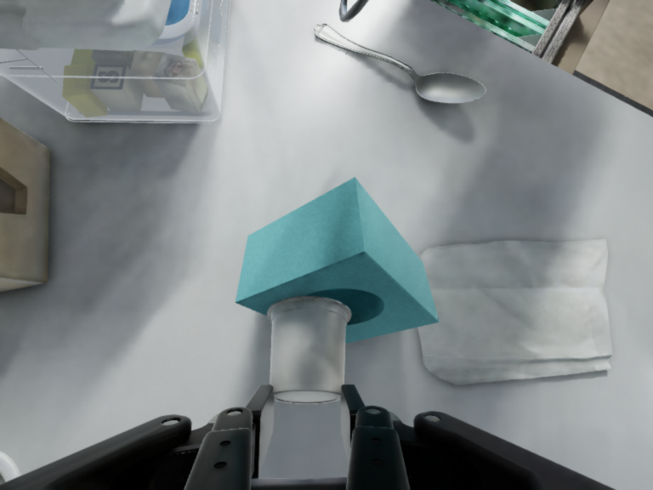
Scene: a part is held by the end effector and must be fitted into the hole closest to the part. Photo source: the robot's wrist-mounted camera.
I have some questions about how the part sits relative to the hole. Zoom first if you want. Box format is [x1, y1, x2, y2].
[200, 250, 430, 480]
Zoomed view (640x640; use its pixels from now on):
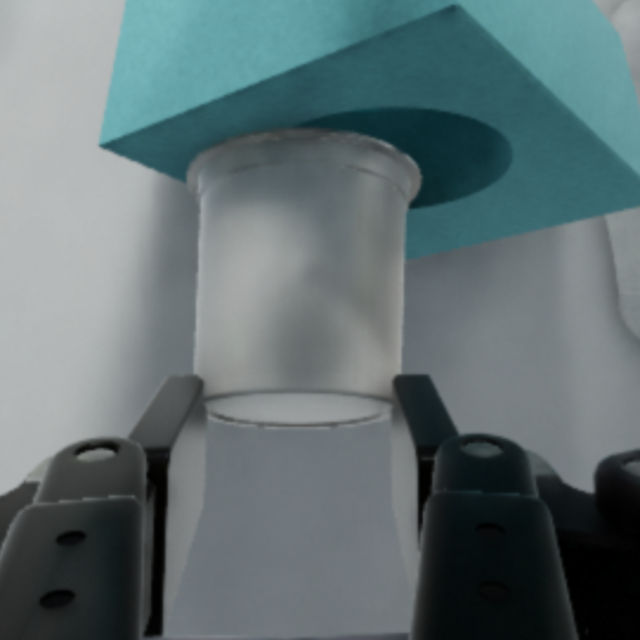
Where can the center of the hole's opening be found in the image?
[385, 166]
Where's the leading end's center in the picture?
[304, 182]
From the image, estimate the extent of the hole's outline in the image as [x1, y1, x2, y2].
[258, 107, 512, 211]
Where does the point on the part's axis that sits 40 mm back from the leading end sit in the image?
[297, 387]
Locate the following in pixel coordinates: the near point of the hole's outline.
[390, 107]
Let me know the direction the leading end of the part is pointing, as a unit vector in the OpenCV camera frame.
[-0.01, -0.78, 0.62]
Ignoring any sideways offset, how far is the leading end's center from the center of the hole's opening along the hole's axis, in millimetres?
1.0 mm
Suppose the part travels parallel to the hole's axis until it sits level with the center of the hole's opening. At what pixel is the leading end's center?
[304, 177]
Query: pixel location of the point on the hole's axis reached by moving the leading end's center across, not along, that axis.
[385, 170]
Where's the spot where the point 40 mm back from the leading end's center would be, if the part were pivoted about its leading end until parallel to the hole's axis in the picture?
[301, 389]
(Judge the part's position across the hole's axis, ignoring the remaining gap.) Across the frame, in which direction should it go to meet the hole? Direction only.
right
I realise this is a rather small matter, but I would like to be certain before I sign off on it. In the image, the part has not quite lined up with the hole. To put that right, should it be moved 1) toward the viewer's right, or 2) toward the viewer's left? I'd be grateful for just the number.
1
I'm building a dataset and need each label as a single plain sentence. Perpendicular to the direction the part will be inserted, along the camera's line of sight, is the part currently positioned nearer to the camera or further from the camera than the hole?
It is positioned further from the camera.
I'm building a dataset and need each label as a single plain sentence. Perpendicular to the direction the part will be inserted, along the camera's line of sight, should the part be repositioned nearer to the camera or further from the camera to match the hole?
It should be repositioned nearer to the camera.
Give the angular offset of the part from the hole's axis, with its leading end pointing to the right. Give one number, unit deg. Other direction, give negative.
1
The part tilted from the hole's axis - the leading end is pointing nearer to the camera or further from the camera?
Further
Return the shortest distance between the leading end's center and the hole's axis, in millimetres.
18.1 mm
